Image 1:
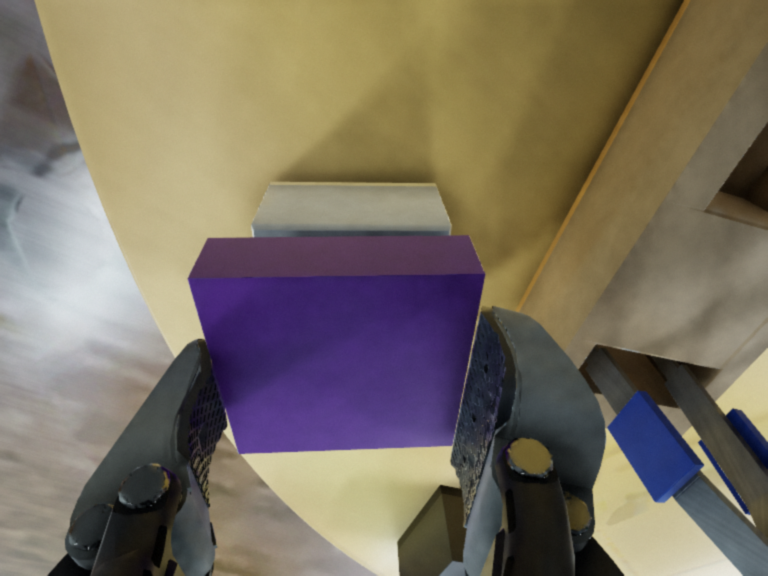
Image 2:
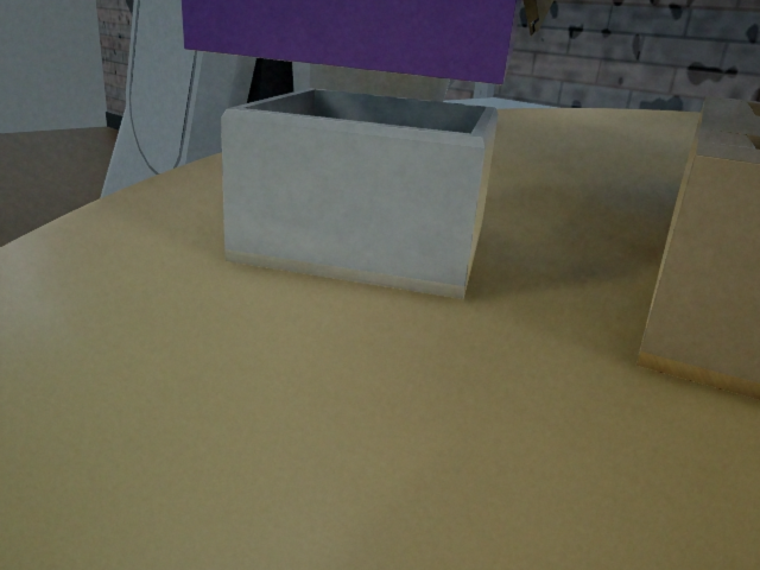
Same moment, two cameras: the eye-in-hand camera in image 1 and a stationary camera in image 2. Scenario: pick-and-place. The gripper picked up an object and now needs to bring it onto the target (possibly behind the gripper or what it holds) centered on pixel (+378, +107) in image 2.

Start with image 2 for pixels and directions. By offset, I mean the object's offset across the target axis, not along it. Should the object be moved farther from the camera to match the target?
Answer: No
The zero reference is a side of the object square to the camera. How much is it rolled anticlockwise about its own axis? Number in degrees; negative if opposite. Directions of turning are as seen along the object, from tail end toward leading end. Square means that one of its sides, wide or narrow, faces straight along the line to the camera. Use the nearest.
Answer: -13
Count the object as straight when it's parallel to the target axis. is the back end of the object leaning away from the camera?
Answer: no
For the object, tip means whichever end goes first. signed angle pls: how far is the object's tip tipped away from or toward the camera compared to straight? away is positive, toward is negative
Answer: +3°
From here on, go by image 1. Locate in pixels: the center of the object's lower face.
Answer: [344, 332]
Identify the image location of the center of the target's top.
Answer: [353, 309]
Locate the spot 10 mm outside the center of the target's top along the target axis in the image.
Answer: [353, 329]
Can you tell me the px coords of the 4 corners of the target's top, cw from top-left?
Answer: [250, 227], [452, 228], [434, 373], [272, 375]
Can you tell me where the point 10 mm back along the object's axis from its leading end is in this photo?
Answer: [344, 357]
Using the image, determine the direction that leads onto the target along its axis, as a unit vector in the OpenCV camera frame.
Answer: [-0.04, -0.55, 0.83]
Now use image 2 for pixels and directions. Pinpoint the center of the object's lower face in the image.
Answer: [373, 52]
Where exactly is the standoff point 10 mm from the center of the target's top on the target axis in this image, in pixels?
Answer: [381, 65]
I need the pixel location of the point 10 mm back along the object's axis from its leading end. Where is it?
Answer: [376, 7]
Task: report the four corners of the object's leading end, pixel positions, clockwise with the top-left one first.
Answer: [183, 49], [292, 31], [512, 54], [502, 85]
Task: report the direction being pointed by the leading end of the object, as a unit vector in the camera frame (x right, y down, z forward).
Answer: [-0.08, 0.89, 0.45]
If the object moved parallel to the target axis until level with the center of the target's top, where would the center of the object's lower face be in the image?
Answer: [370, 106]
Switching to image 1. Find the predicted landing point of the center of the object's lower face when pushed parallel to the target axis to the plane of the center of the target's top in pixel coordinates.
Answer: [345, 307]
